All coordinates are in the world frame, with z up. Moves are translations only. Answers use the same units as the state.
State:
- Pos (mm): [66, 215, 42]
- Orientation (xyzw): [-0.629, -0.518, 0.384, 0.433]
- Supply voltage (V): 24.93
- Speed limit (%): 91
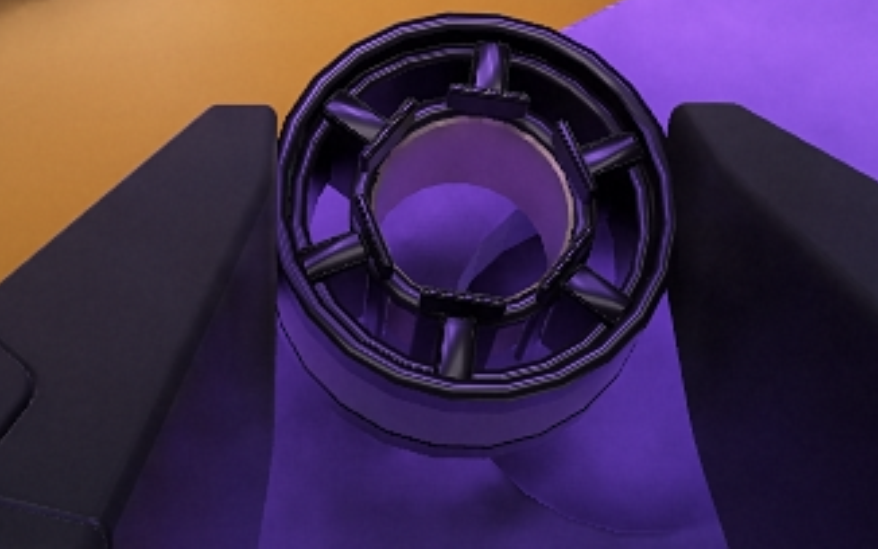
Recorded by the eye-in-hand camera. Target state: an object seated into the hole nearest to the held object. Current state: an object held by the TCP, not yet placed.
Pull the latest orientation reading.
[-0.629, -0.518, 0.384, 0.433]
